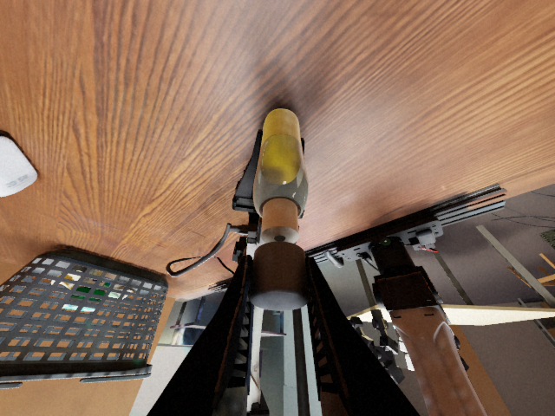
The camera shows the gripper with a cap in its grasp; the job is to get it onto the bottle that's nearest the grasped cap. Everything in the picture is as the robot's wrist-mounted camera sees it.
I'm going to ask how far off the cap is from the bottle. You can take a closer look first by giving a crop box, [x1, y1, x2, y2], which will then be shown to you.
[210, 210, 340, 340]
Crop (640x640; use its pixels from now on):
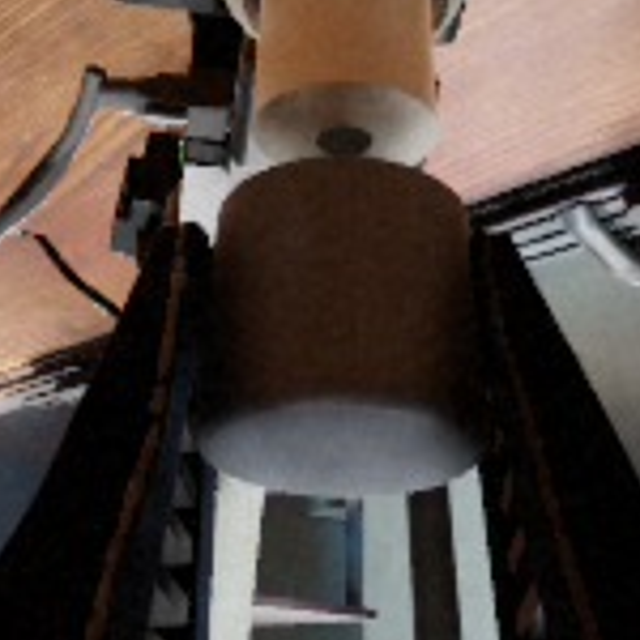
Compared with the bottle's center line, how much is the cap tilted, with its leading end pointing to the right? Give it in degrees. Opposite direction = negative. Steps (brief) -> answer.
Leading end at (342, 229)
20 mm back along its center line: (342, 393)
If it were straight, that would be at (341, 399)
The difference has a component of 0.8 px to the right
At about 9.04 px/mm, that's 0.8 / 9.04 = 0.1 mm
Its rear end leans asin(0.1 / 20) = 0° that way
Answer: 0
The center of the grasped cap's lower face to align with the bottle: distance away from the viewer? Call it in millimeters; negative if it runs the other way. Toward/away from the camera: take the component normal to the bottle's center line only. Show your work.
Leading end at (342, 229), bottle at (344, 140)
Gap along the axis ≈ 13.4 mm
Pushed straight on, it lands at (343, 138)
Its miss has a component of 2.5 px toward the viewer
Scale that way ≈ 3.77 px/mm
Offset = 2.5 / 3.77 = 0.7 mm
Answer: +0.7
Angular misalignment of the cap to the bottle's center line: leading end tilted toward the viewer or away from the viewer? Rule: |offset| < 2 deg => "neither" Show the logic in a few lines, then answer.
If it were straight, the cap would be seen about 65° from end-on
It's seen about 60° from end-on
Its rear end leans 65 - 60 = 5° toward the viewer, so its leading end points away from the viewer
Answer: away
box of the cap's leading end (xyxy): [217, 155, 469, 289]
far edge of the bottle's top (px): (344, 186)
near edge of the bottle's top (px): (345, 86)
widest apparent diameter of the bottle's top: 187 px
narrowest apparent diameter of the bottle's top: 98 px
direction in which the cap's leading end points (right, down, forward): [0.01, -0.69, 0.73]
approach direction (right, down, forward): [0.02, -0.75, 0.66]
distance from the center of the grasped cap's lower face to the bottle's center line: 0.7 mm
